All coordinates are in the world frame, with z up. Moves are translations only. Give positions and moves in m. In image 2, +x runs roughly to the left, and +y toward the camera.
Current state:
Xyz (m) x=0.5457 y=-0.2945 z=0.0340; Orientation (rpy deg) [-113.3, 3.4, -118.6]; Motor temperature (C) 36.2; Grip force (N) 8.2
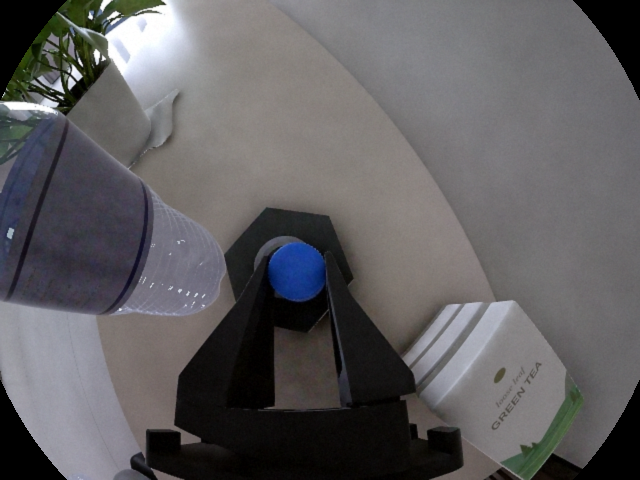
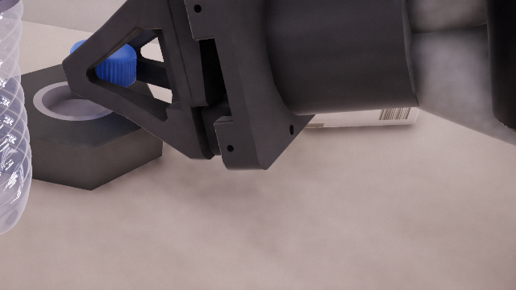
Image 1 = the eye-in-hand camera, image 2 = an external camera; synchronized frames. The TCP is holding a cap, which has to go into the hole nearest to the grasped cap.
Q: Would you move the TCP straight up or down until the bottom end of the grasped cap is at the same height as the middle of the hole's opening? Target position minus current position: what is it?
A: x=0.0000 y=0.0000 z=-0.0105
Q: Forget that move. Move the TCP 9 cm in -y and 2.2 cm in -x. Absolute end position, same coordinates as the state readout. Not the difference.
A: x=0.5237 y=-0.3845 z=0.0340
